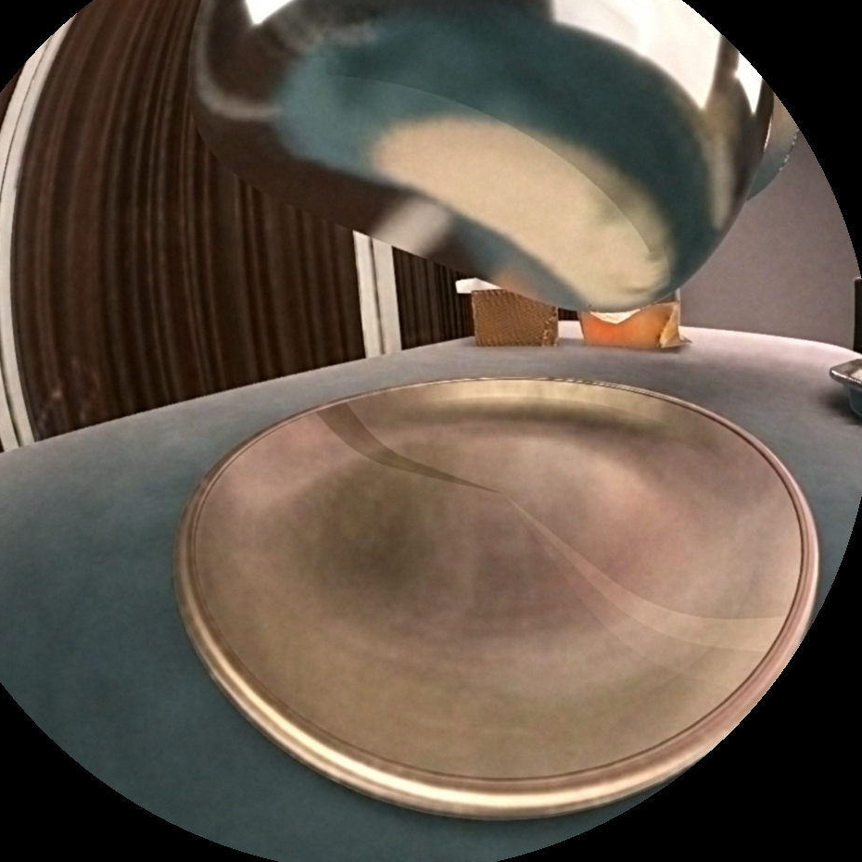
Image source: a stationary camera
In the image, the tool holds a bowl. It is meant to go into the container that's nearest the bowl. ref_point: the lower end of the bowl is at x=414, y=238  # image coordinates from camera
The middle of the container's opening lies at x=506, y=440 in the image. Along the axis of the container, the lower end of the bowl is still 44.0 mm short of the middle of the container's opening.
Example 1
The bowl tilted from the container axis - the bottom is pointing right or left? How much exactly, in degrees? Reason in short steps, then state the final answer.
Bottom at x=414, y=238
30 mm back along its center line: x=464, y=120
If it were straight, that would be at x=399, y=115
The difference has a component of 63.0 px right
At about 4.64 px/mm, that's 63.0 / 4.64 = 13.6 mm
Its rear end leans asin(13.6 / 30) = 27° that way, so its bottom points left
=> left, 27°
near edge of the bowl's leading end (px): x=351, y=161
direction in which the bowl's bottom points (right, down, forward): [-0.36, 0.88, 0.31]
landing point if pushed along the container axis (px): x=429, y=444
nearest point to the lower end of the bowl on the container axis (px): x=498, y=233
